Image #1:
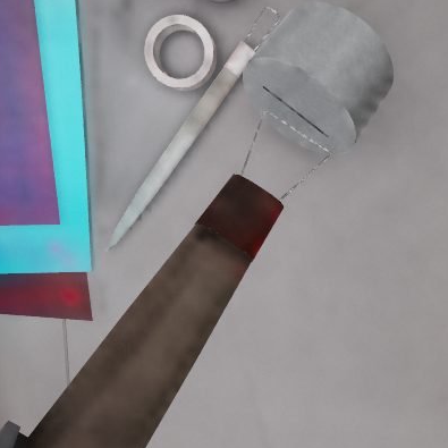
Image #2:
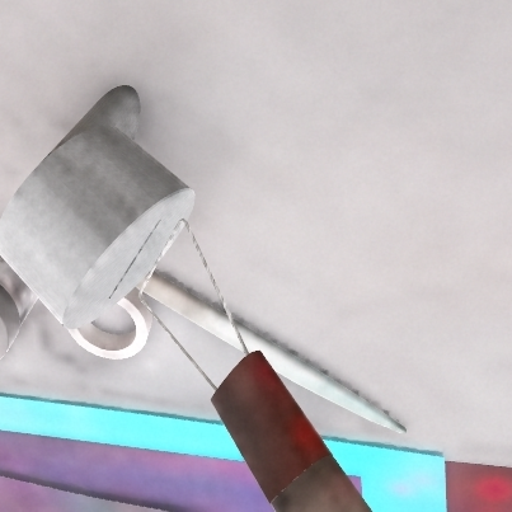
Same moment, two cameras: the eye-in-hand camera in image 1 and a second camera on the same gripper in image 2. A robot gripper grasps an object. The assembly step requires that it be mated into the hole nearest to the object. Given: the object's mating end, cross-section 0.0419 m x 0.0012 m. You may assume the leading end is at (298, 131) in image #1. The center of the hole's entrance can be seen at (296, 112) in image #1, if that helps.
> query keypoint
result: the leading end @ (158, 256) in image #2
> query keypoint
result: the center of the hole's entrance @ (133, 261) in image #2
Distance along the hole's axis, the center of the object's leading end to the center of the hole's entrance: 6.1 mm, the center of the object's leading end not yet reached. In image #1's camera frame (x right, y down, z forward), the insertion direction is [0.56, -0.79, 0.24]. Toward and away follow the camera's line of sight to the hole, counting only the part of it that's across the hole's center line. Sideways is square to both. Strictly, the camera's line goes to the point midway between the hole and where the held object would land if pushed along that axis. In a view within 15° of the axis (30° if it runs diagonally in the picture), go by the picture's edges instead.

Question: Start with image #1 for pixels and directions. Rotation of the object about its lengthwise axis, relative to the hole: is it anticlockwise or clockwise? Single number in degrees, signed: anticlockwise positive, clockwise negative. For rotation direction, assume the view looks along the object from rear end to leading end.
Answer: 5.5
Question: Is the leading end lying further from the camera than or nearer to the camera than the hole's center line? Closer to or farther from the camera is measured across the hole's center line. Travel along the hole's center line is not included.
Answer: further
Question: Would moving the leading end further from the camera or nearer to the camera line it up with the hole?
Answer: nearer
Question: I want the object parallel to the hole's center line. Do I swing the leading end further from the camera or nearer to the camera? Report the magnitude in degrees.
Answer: 22.7 degrees nearer
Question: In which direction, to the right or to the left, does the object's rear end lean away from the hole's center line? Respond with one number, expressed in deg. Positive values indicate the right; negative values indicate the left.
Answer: 0.7
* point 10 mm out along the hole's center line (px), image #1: (285, 126)
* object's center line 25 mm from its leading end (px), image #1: (279, 160)
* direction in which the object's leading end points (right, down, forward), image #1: [0.43, -0.68, 0.60]
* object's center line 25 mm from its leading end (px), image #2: (194, 313)
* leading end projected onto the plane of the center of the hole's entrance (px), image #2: (146, 245)
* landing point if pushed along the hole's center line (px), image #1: (305, 122)
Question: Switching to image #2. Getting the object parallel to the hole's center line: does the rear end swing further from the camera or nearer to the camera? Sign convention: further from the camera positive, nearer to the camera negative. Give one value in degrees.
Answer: 18.8
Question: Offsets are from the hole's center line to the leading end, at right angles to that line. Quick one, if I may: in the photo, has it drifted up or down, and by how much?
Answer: Up, 7.6 mm
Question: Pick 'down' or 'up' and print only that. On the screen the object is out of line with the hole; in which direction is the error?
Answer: up
